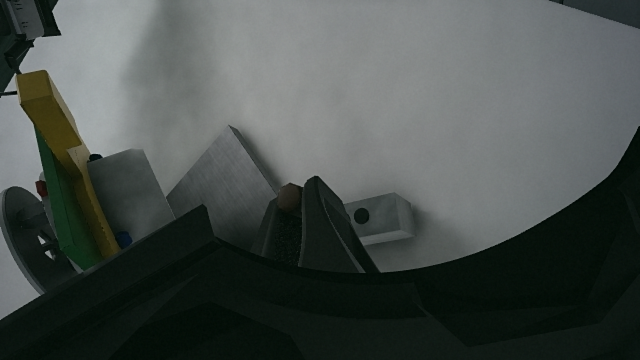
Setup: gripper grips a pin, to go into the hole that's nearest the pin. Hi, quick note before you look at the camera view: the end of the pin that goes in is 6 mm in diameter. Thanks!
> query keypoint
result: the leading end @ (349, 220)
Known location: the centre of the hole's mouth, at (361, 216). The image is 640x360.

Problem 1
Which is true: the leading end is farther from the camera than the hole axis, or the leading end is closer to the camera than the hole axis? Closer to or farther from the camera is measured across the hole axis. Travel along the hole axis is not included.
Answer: farther

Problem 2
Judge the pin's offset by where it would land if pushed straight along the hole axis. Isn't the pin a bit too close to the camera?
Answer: No

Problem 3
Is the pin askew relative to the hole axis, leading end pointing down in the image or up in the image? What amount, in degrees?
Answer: 1° down

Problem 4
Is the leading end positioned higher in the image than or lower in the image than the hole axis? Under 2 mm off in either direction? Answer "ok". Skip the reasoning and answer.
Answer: lower
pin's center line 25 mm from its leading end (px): (328, 212)
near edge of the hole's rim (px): (368, 218)
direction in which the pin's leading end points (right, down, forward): [0.48, 0.25, 0.84]
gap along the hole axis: 8 mm
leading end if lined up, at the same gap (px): (355, 213)
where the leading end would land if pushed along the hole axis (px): (355, 222)
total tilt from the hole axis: 1°
